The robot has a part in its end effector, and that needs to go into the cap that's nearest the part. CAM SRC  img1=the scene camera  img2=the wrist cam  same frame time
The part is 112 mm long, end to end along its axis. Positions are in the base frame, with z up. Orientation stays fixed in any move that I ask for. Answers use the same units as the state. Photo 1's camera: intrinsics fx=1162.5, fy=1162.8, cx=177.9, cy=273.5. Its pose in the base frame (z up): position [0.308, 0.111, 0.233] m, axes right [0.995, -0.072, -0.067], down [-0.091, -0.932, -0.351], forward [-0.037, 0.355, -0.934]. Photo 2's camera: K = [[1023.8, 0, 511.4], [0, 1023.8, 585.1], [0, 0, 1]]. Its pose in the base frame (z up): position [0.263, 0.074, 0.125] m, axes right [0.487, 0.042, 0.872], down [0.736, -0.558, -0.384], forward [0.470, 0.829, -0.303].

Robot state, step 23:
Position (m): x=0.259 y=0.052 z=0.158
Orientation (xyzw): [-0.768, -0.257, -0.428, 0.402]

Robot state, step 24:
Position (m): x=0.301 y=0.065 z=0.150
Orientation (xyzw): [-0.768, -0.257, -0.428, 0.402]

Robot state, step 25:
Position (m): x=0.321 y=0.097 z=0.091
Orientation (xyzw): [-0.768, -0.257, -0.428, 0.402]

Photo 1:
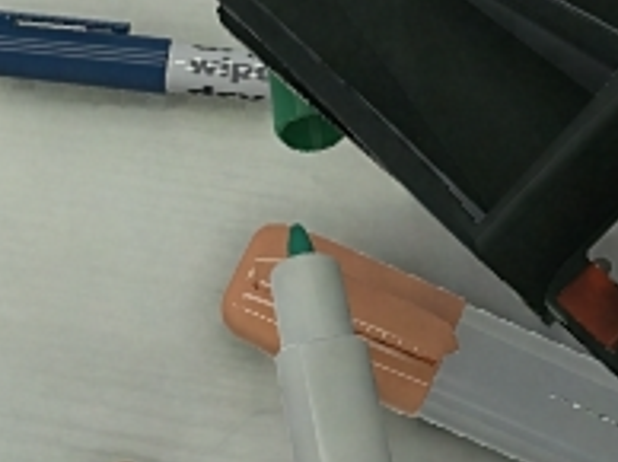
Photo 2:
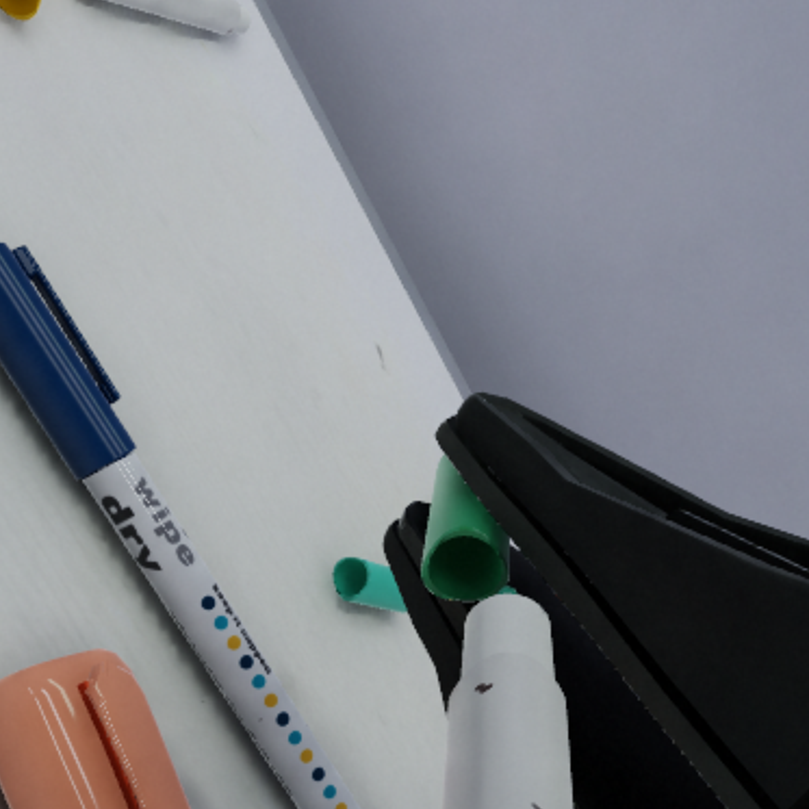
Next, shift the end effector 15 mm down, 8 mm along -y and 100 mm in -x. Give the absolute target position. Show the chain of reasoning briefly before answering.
Now at x=0.321 y=0.097 z=0.091
Move by x=-0.100 y=-0.008 z=-0.015
x: 0.321 - 0.100 = 0.221
y: 0.097 - 0.008 = 0.089
z: 0.091 - 0.015 = 0.076
Answer: x=0.221 y=0.089 z=0.076
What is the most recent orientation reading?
[-0.768, -0.257, -0.428, 0.402]
